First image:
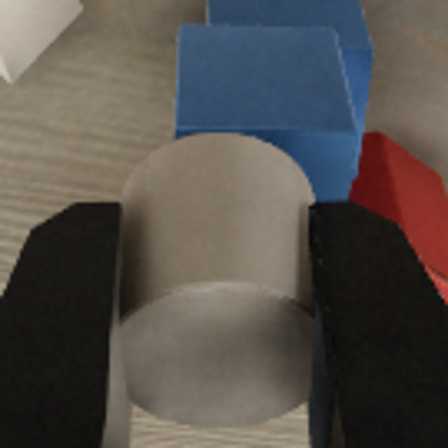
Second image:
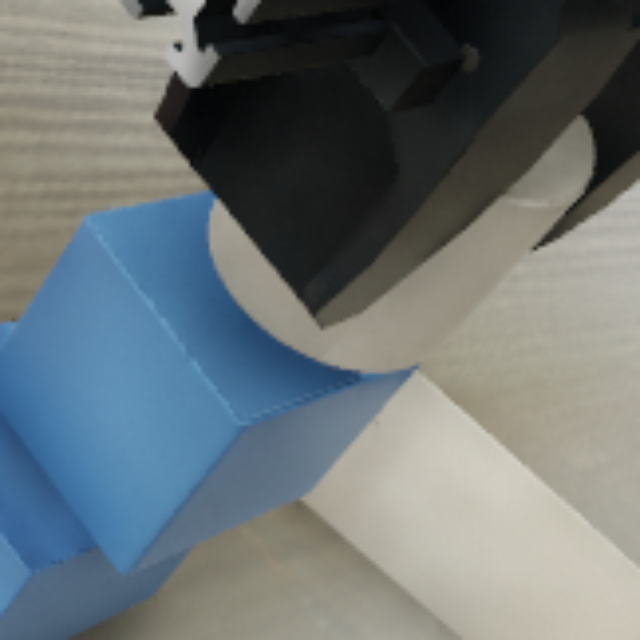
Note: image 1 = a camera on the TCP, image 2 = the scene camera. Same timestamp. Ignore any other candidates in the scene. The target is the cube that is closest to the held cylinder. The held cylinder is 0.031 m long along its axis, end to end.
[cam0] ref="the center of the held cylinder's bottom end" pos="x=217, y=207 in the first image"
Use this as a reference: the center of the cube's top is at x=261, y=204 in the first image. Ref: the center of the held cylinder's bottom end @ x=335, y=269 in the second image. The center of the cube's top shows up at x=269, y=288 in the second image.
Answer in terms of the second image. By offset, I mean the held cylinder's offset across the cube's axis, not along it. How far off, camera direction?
5 mm too far from the camera.
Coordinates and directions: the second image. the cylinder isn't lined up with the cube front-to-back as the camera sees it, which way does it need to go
forward, toward the camera
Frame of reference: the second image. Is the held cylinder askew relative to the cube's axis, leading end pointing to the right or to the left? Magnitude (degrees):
left, 1.2°
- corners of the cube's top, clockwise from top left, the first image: x=173, y=127, x=361, y=131, x=338, y=269, x=171, y=267
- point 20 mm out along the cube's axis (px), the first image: x=268, y=299
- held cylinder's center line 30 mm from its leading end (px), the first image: x=219, y=360
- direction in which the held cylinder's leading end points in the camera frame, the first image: [0.00, -0.55, 0.84]
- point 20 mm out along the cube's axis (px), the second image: x=357, y=171
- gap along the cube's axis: 0.003 m
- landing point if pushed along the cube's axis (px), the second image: x=324, y=283
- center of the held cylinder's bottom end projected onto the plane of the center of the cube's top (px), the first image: x=217, y=196
